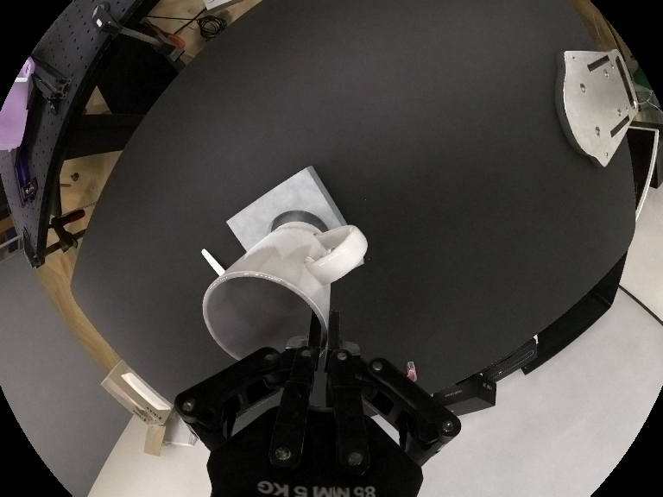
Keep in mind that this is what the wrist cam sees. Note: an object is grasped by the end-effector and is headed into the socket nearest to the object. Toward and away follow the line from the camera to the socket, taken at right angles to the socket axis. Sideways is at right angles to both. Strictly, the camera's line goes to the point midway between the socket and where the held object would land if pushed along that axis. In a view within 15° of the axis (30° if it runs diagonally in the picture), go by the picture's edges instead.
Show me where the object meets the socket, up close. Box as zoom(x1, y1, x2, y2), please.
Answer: zoom(210, 150, 420, 360)
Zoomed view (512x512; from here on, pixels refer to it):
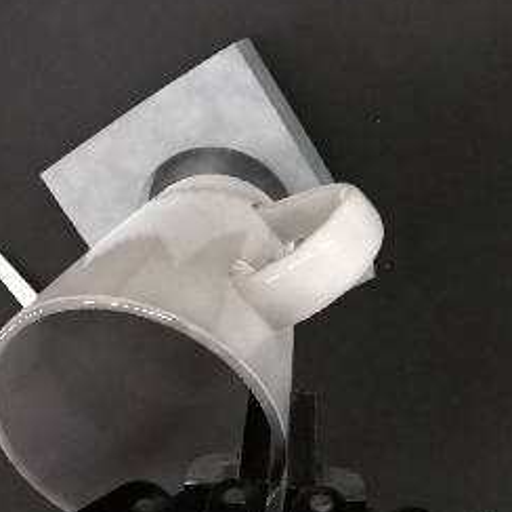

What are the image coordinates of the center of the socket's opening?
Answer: (215, 227)

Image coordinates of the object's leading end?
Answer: (216, 247)

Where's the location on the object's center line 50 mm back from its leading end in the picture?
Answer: (190, 301)

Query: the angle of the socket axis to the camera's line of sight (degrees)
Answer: 24°

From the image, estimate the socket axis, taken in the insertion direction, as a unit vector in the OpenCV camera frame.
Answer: [0.07, -0.38, 0.92]

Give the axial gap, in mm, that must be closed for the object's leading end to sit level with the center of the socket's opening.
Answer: 3 mm

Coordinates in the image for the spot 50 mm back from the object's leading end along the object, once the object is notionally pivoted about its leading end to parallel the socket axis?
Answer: (192, 301)

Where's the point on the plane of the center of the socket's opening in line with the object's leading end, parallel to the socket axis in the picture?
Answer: (218, 245)

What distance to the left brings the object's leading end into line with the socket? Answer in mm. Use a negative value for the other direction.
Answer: 5

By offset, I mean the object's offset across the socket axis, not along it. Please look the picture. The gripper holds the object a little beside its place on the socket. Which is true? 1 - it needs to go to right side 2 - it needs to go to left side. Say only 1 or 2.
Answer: 2

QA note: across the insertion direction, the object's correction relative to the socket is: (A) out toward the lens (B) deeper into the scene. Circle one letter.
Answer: A

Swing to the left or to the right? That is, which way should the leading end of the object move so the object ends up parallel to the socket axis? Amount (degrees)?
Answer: left, 1°
